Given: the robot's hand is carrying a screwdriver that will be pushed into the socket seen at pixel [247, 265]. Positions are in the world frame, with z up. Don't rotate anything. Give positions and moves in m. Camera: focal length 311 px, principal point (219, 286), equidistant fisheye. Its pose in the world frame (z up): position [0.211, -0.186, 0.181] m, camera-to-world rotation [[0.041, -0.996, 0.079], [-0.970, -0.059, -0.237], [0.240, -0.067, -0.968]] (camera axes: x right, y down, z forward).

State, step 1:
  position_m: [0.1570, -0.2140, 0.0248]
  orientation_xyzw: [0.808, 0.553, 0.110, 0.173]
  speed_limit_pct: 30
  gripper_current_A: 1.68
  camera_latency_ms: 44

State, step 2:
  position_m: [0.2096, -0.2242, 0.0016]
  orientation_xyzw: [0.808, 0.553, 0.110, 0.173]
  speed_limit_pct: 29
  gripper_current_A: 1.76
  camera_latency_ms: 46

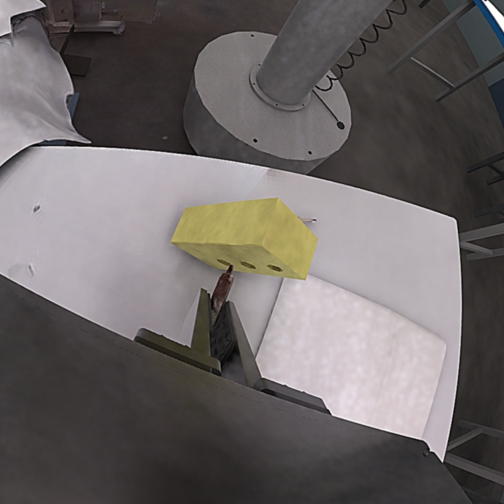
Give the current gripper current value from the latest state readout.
1.76 A

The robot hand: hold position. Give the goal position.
[0.2096, -0.2242, 0.0016]

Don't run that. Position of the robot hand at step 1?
[0.1570, -0.2140, 0.0248]
